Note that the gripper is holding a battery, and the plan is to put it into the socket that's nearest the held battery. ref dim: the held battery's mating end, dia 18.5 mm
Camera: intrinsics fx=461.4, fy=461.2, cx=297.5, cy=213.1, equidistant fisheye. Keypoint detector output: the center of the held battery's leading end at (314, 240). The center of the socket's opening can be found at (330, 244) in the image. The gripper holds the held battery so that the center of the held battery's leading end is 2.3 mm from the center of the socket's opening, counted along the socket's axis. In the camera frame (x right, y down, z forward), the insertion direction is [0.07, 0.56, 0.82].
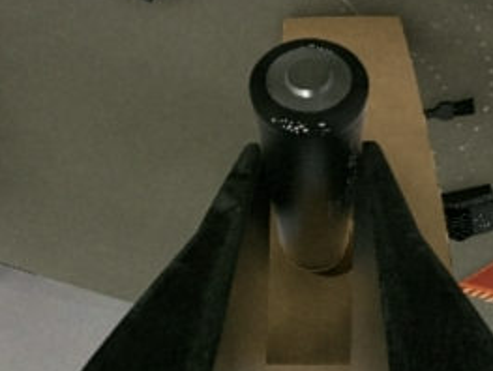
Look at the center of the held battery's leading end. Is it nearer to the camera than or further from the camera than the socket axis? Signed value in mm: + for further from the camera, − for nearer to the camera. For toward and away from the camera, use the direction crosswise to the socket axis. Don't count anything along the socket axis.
0

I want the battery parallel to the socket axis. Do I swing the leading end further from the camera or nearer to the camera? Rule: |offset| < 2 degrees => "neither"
nearer

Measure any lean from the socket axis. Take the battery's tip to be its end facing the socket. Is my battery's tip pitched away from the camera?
Yes.
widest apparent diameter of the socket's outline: 71 px
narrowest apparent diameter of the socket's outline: 62 px
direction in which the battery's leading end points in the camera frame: [0.04, 0.40, 0.91]
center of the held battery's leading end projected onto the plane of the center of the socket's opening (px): (314, 244)
